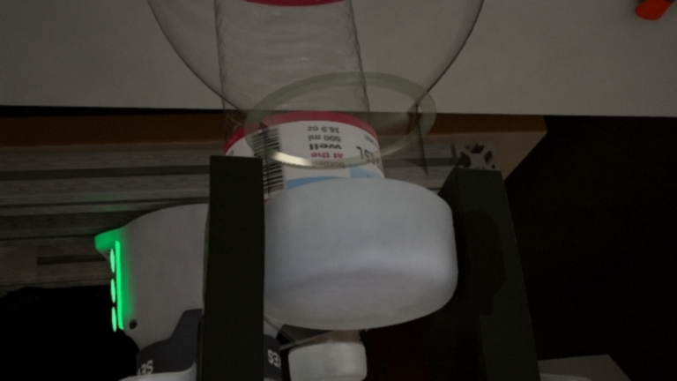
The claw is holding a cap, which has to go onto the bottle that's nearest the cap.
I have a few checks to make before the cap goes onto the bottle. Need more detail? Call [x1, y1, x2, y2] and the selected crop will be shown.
[200, 40, 540, 380]
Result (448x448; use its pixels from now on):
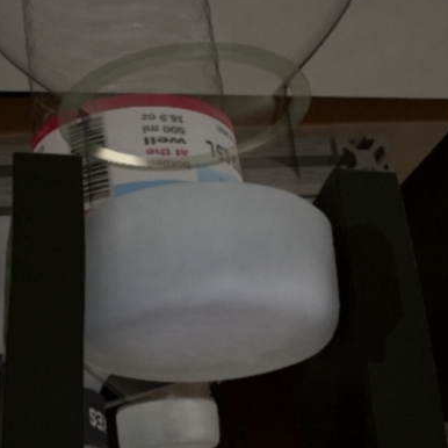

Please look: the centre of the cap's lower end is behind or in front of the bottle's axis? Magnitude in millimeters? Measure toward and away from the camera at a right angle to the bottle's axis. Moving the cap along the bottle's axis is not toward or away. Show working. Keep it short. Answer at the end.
Leading end at (197, 242), bottle at (195, 201)
Gap along the axis ≈ 3.8 mm
Pushed straight on, it lands at (193, 209)
Its miss has a component of 7.7 px away from the viewer
Scale that way ≈ 3.58 px/mm
Offset = 7.7 / 3.58 = 2.2 mm
So: Behind, 2.2 mm

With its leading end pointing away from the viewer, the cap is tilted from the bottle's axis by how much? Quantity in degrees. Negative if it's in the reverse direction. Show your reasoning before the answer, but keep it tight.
If it were straight, the cap would be seen about 70° from end-on
It's seen about 66° from end-on
Its tail end leans 70 - 66 = 4° toward the viewer, so its leading end points away from the viewer
So: 4

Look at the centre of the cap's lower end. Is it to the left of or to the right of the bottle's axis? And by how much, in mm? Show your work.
Leading end at (197, 242), bottle at (195, 201)
Gap along the axis ≈ 3.8 mm
Pushed straight on, it lands at (193, 209)
Its miss has a component of 3.7 px to the left
Scale that way ≈ 9.36 px/mm
Offset = 3.7 / 9.36 = 0.4 mm
So: Left, 0.4 mm

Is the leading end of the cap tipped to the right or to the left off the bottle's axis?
Right
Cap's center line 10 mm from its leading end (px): (203, 332)
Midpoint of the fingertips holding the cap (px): (193, 213)
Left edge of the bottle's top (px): (90, 214)
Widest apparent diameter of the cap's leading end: 269 px
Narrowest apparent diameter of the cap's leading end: 112 px
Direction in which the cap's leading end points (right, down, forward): [-0.05, -0.89, 0.46]
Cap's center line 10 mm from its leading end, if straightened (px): (208, 333)
